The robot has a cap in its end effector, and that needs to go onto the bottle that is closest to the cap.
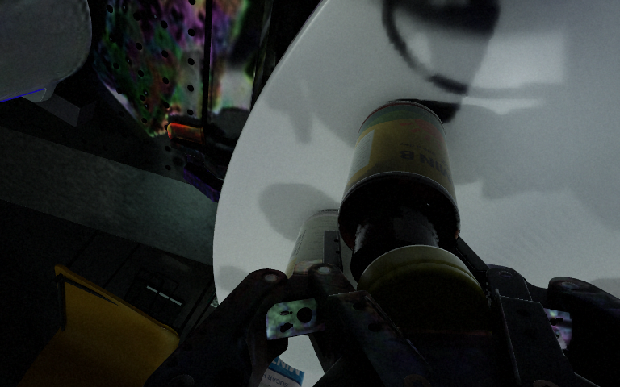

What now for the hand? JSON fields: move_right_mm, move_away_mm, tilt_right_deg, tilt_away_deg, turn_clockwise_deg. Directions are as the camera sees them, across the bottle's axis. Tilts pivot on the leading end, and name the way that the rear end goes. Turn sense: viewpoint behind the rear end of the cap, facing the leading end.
{"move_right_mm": -6.7, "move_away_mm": -1.6, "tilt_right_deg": -12, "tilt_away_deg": 12, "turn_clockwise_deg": 0}
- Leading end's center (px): (413, 294)
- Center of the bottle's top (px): (394, 271)
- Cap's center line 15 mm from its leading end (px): (425, 326)
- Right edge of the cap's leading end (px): (472, 291)
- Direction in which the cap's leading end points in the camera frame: [0.04, -0.39, 0.92]
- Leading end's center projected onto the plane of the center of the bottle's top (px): (413, 276)
